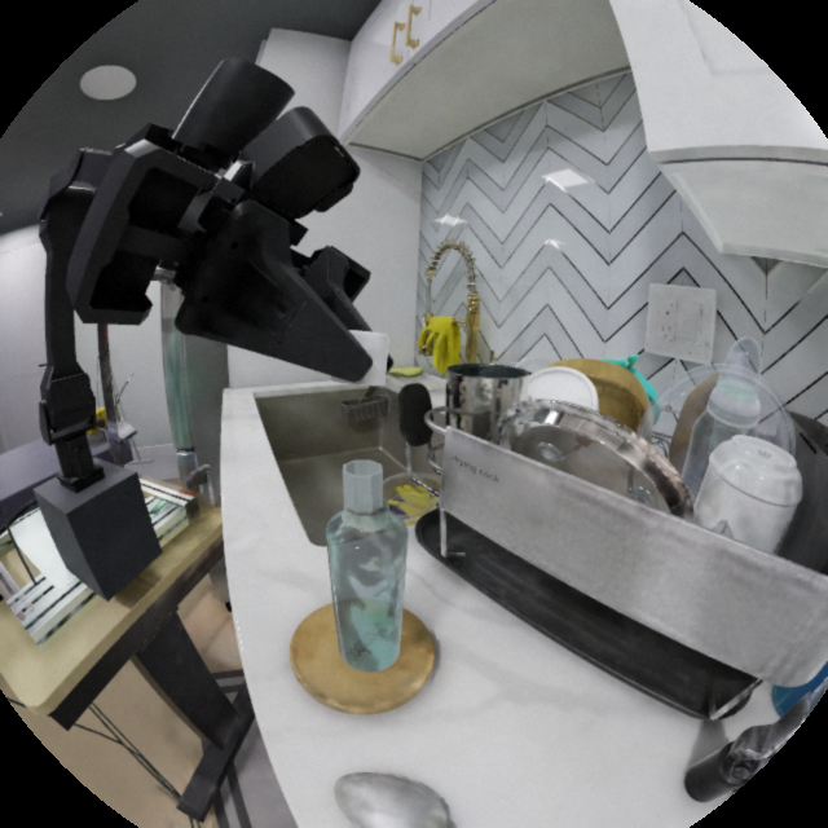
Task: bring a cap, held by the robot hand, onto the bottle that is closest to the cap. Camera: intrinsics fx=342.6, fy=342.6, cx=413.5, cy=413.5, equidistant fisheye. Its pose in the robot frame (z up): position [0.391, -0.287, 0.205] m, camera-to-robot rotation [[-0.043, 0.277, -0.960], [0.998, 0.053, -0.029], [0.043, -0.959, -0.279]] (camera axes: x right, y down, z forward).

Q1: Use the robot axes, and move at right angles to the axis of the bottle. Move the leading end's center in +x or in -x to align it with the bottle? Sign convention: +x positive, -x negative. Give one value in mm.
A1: +10.1

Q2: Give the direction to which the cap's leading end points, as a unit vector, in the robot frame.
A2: [0.14, -0.06, -0.99]

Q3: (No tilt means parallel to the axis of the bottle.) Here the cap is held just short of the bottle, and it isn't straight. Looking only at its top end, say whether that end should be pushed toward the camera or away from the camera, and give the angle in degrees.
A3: Toward the camera, 7°

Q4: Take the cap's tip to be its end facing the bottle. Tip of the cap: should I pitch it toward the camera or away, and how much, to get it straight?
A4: Away, 7°

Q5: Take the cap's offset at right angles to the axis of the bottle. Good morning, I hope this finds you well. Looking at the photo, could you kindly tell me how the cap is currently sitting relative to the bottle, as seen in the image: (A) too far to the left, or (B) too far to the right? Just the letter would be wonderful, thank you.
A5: A

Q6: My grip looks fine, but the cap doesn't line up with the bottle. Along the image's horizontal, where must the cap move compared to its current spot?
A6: To the right of it.

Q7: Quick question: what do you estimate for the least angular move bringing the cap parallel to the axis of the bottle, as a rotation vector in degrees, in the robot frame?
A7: [3, 8, 0]

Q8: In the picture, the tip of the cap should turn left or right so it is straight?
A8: right

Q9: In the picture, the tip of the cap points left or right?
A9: left

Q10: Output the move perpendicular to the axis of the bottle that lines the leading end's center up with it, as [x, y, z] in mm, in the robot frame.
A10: [10.1, 3.8, 0.0]

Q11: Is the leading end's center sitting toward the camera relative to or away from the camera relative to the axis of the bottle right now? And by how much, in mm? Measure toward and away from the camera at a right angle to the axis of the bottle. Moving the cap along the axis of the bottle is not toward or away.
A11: 10.7 mm away

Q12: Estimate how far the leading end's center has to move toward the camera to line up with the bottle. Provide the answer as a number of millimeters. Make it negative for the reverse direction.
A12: +10.7
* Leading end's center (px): (357, 382)
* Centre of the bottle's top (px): (362, 468)
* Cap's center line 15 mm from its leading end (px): (361, 347)
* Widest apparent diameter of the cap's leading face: 54 px
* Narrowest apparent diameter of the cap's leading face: 4 px
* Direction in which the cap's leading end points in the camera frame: [-0.11, 0.98, 0.14]
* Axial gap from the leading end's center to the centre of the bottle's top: 34.4 mm
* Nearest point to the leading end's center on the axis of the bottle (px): (362, 388)
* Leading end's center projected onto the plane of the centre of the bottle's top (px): (358, 458)
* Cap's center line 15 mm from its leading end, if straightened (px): (358, 347)
